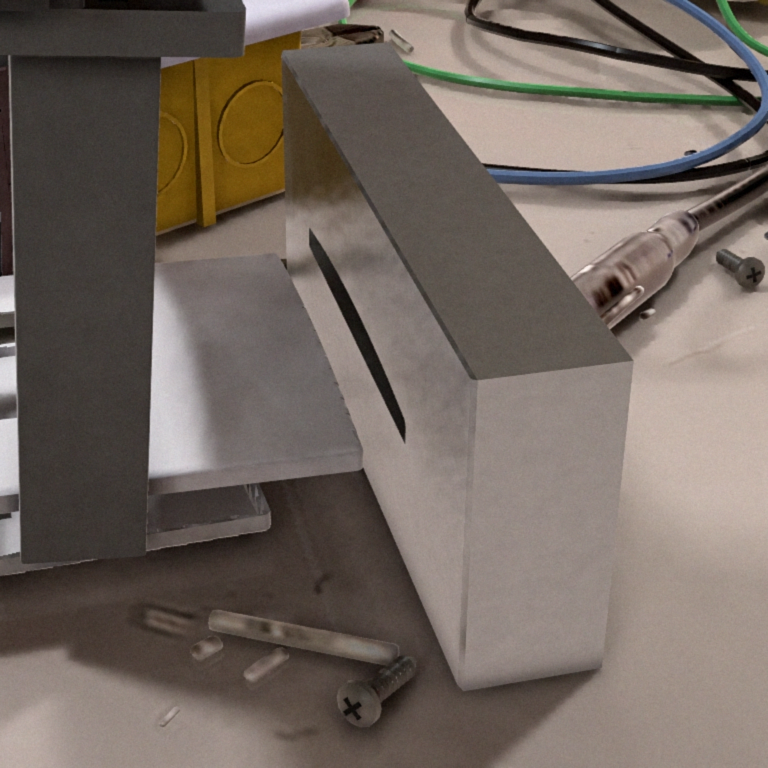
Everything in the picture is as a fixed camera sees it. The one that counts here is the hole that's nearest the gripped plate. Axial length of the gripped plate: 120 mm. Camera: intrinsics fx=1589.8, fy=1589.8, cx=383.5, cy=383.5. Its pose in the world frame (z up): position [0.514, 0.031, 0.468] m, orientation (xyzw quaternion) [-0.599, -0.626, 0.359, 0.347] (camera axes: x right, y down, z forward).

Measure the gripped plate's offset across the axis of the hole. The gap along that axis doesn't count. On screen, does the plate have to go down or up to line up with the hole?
Up
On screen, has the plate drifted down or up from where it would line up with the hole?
Down
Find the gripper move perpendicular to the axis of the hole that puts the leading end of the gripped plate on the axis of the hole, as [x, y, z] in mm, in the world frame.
[-2.1, -0.6, 3.5]
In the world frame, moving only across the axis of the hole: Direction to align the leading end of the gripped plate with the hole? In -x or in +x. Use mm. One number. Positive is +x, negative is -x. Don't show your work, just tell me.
-2.1
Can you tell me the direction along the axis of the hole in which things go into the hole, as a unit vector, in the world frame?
[-0.29, 0.96, 0.00]
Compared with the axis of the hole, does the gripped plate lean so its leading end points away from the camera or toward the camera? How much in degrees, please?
0.4° away
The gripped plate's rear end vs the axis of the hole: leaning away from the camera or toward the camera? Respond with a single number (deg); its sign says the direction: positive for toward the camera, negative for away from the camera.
+0.4
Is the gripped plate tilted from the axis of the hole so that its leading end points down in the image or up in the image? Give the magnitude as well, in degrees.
0.9° down
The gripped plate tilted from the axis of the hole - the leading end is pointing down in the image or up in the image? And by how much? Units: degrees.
0.9° down
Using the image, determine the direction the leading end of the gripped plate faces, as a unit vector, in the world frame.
[-0.29, 0.96, -0.02]
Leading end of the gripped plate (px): (316, 343)
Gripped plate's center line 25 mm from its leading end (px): (188, 356)
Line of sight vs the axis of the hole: 78.4°
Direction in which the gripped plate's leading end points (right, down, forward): [0.97, -0.10, 0.22]
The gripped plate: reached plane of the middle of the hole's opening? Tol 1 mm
No
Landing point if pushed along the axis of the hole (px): (354, 338)
